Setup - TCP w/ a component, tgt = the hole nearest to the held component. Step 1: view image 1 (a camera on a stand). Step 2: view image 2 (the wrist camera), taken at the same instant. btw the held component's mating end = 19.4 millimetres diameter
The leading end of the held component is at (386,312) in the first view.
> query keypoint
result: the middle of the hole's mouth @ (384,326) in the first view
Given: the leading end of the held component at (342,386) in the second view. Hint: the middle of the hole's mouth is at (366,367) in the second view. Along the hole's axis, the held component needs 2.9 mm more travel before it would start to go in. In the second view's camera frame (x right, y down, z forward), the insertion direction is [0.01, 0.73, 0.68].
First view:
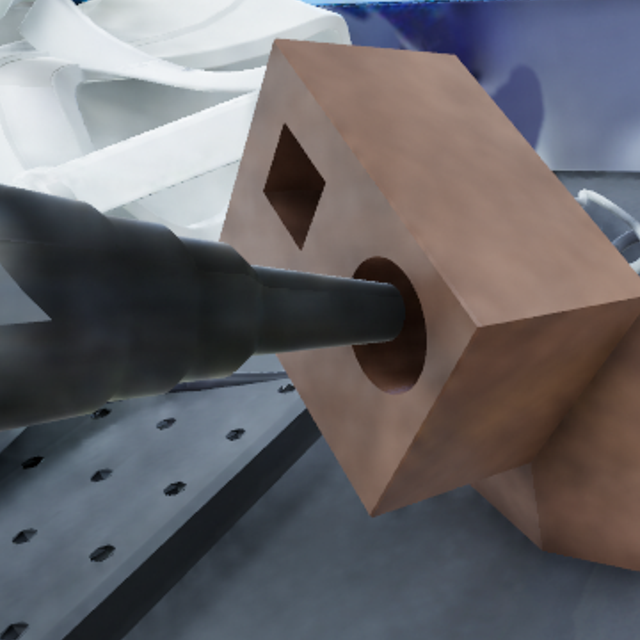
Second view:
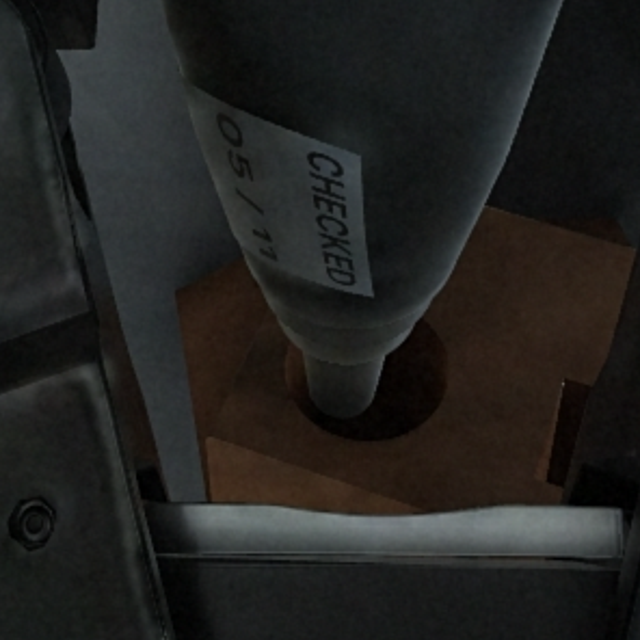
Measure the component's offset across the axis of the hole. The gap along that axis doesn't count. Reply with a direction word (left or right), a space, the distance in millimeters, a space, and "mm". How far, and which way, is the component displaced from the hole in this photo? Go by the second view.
left 3.7 mm
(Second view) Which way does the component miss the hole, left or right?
left
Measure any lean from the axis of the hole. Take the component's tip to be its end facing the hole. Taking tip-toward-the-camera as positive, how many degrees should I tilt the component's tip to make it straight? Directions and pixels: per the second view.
9 degrees
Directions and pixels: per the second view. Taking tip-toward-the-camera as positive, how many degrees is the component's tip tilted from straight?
-9 degrees
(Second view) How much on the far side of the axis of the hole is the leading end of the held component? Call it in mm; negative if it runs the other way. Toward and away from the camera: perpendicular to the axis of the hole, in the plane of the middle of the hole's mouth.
-5.3
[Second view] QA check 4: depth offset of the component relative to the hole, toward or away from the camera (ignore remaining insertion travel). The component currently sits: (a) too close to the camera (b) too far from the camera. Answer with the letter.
a
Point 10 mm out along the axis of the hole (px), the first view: (335,334)
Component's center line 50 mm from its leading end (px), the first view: (72,308)
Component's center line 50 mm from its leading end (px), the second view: (346,224)
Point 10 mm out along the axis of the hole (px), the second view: (368,329)
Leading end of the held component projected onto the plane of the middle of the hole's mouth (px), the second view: (342,396)
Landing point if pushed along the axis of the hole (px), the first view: (400,310)
